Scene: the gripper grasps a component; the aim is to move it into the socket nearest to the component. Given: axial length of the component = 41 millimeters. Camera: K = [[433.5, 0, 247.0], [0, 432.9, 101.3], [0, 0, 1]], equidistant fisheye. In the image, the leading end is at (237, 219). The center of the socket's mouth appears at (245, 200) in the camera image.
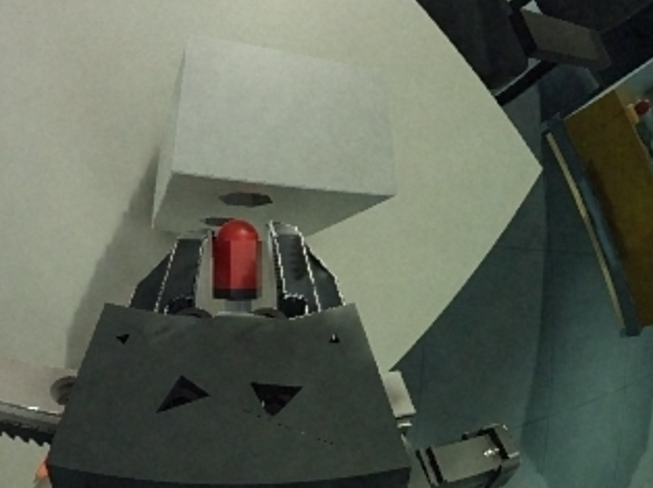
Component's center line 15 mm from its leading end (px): (237, 266)
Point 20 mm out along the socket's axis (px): (243, 260)
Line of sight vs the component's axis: 86°
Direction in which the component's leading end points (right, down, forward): [-0.01, -0.94, 0.34]
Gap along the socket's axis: 8 mm
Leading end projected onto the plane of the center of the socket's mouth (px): (238, 196)
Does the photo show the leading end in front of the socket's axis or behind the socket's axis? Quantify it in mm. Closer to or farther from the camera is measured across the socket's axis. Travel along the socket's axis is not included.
Can't tell exactly from this view: somewhere between 10 mm in front and 1 mm behind. A closer look or another angle would help.
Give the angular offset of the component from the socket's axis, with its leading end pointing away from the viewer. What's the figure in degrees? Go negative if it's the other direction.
-8
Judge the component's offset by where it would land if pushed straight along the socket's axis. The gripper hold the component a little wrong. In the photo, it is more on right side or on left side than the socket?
Left side
